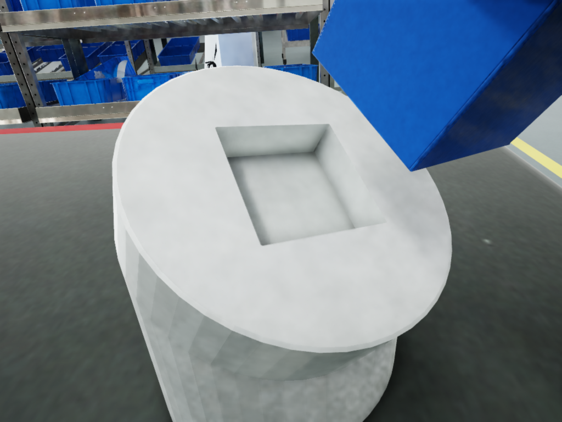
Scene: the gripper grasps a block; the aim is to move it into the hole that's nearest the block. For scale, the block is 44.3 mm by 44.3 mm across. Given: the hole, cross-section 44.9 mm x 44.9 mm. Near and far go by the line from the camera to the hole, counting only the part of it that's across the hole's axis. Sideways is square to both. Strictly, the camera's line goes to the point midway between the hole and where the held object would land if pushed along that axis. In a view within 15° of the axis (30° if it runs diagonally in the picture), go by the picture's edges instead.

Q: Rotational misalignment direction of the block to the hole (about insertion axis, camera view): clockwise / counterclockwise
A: counterclockwise

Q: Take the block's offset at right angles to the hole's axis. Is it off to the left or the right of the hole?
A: right

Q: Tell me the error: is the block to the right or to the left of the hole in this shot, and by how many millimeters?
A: To the right, 16.1 millimeters

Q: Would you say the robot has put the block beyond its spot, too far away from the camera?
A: Yes

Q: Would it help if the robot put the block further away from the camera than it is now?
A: No

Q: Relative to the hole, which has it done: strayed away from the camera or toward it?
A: away
